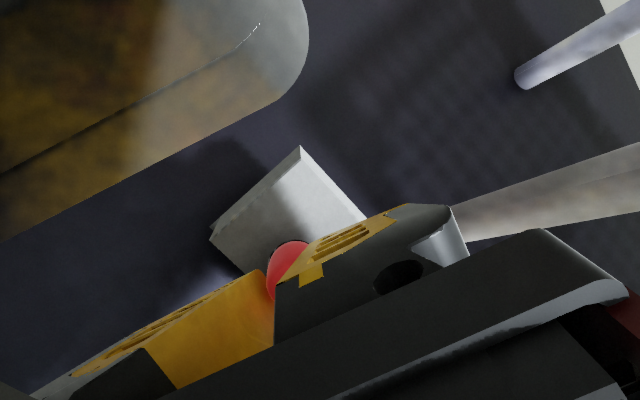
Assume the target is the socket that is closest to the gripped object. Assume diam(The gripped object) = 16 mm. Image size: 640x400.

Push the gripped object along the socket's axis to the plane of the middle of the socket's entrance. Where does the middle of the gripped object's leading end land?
[296, 252]
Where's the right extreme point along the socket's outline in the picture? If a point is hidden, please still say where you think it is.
[322, 264]
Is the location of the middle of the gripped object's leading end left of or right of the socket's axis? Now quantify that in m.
0.0004 m right
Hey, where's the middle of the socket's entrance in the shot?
[295, 265]
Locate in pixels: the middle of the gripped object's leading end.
[296, 266]
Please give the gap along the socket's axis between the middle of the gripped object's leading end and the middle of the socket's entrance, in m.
0.0101
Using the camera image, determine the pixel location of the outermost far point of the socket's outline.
[295, 289]
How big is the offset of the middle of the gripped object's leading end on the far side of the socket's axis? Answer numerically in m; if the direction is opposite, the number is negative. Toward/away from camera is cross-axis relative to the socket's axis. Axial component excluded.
-0.0045
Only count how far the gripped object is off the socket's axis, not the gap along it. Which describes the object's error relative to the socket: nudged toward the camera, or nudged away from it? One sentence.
It's nudged toward the camera.
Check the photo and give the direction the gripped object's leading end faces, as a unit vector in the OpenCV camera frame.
[-0.01, -0.23, 0.97]
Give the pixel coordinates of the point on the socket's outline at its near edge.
[294, 239]
